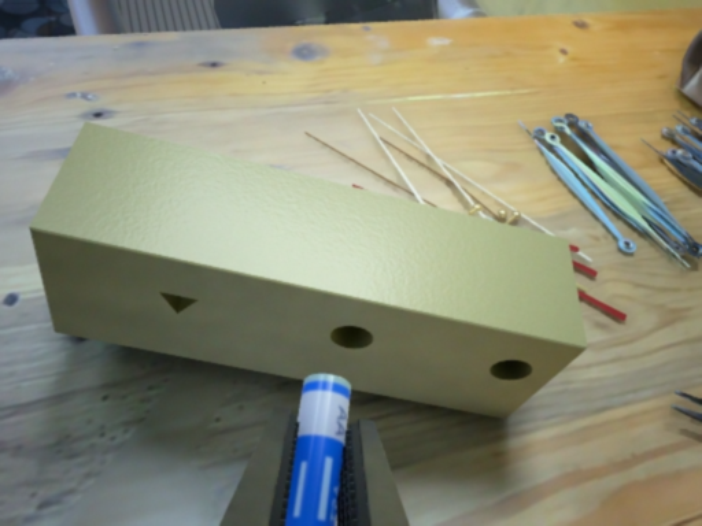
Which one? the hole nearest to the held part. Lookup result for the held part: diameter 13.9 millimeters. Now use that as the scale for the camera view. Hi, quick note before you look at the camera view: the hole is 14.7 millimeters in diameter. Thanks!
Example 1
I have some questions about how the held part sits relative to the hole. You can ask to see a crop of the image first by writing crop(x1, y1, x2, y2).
crop(140, 126, 540, 526)
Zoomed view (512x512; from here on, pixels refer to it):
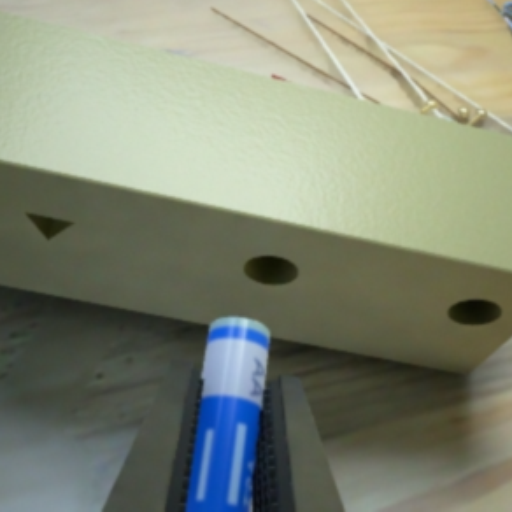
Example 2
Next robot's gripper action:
Tilt the held part's back end 4.2 deg closer to the camera, pivoting on its leading end. Shift the held part 0.6 cm right and 1.6 cm farther from the camera. Then slide it straight in.
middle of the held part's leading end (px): [240, 328]
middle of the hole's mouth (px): [270, 270]
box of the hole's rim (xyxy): [243, 255, 298, 285]
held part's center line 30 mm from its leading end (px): [222, 462]
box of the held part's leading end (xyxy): [210, 315, 270, 340]
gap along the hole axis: 2.6 cm
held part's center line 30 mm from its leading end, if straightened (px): [225, 459]
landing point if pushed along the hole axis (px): [250, 234]
